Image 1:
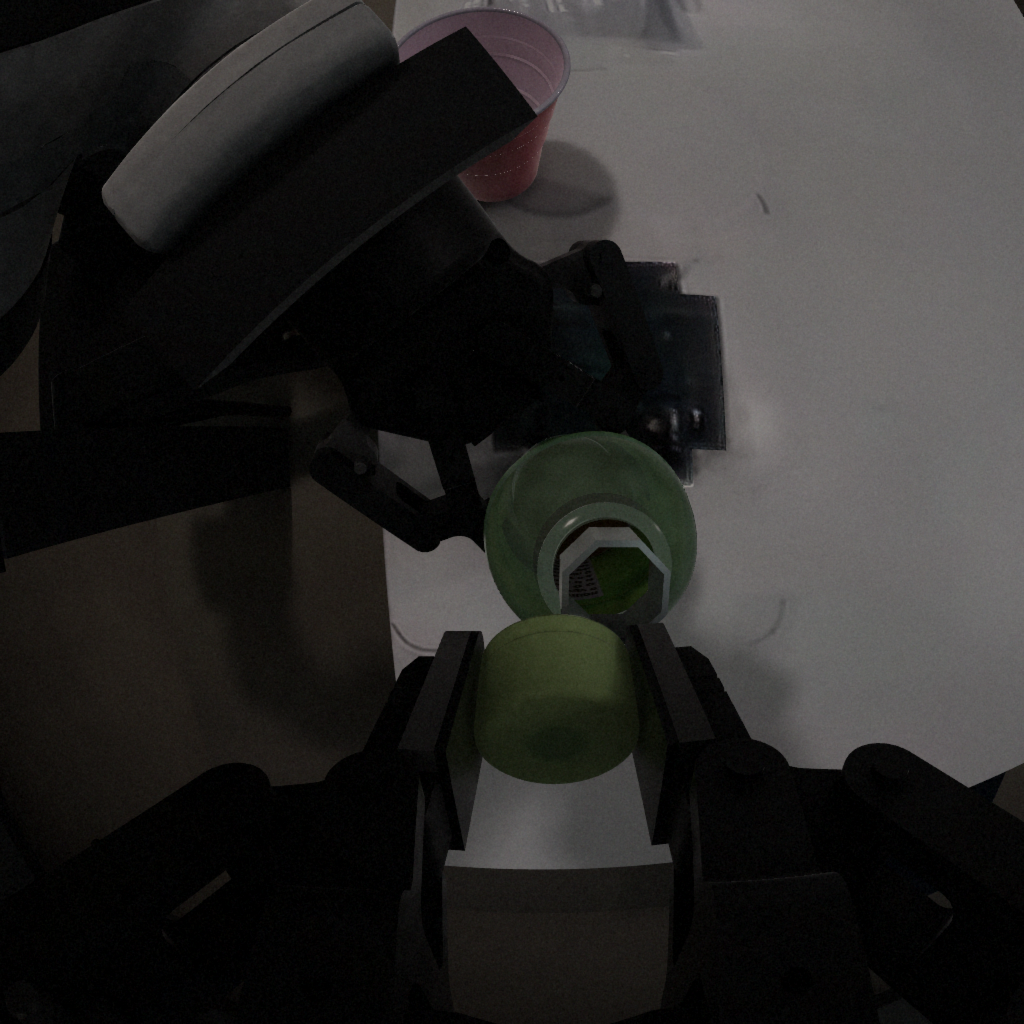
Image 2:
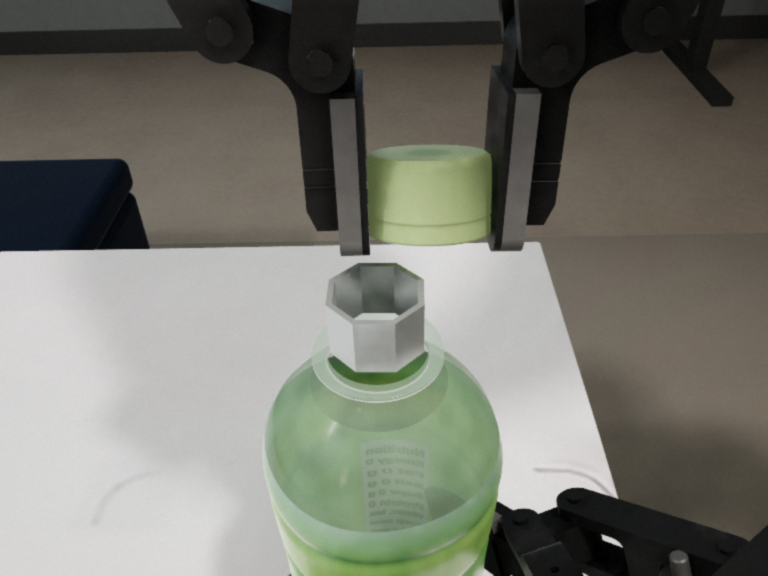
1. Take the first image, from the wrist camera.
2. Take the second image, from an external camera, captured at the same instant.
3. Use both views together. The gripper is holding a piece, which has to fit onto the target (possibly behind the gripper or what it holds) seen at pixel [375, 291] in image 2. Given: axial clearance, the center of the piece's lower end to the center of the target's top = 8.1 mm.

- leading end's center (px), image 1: (555, 670)
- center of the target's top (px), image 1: (616, 593)
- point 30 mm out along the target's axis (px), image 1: (643, 655)
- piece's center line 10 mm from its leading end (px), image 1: (556, 709)
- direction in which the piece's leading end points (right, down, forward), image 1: [0.05, -0.47, 0.88]
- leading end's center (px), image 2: (428, 229)
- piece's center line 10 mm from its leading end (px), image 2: (428, 187)
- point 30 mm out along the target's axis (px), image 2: (371, 176)
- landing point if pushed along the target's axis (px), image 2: (428, 257)
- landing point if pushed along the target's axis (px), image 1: (554, 653)

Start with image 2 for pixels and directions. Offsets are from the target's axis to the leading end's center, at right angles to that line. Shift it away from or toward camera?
Toward

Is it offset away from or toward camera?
Away

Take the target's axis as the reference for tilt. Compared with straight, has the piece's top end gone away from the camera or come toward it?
Away

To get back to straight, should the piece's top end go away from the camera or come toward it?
Toward

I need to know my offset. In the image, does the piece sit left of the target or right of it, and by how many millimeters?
Right of it, 12.4 mm

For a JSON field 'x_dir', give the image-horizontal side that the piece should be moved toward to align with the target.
left

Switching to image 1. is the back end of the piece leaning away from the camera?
yes

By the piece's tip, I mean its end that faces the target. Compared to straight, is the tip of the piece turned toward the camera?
Yes
